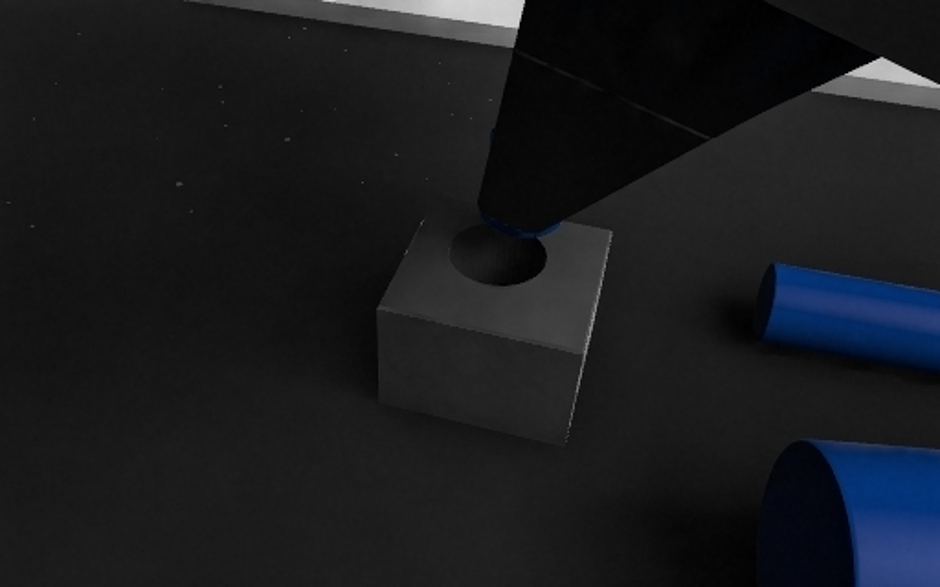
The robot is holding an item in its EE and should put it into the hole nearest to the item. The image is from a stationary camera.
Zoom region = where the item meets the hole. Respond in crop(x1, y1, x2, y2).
crop(450, 190, 660, 400)
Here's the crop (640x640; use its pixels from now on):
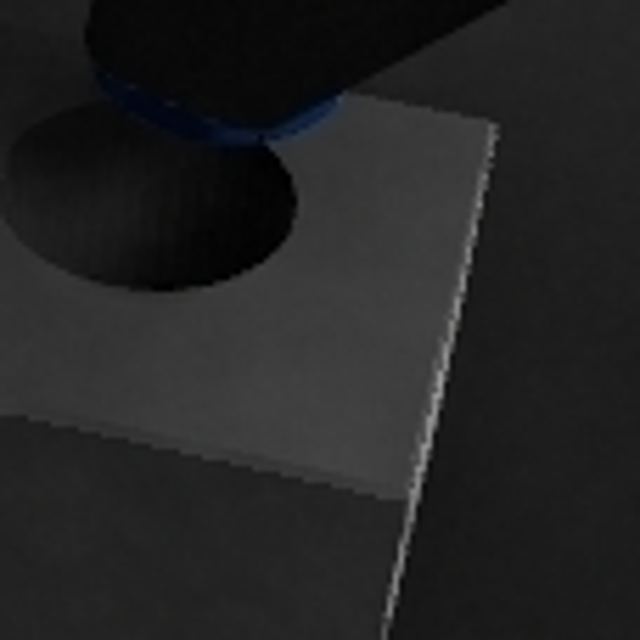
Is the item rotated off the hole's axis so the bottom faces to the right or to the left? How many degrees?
left, 1 deg
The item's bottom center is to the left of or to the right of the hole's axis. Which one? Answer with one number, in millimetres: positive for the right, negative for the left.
3.2
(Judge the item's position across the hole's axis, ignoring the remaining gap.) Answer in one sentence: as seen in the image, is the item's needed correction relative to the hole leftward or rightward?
Its needed correction is leftward.
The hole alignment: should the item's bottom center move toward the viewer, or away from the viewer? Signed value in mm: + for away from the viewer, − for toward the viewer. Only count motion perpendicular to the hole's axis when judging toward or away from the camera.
-7.0
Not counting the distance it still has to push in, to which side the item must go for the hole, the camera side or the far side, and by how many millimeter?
To the camera side, 7.0 mm.
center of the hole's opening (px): (146, 191)
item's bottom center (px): (218, 69)
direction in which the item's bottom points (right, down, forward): [-0.07, 0.75, 0.66]
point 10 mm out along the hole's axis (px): (160, 44)
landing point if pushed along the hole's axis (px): (212, 120)
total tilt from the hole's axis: 1 deg
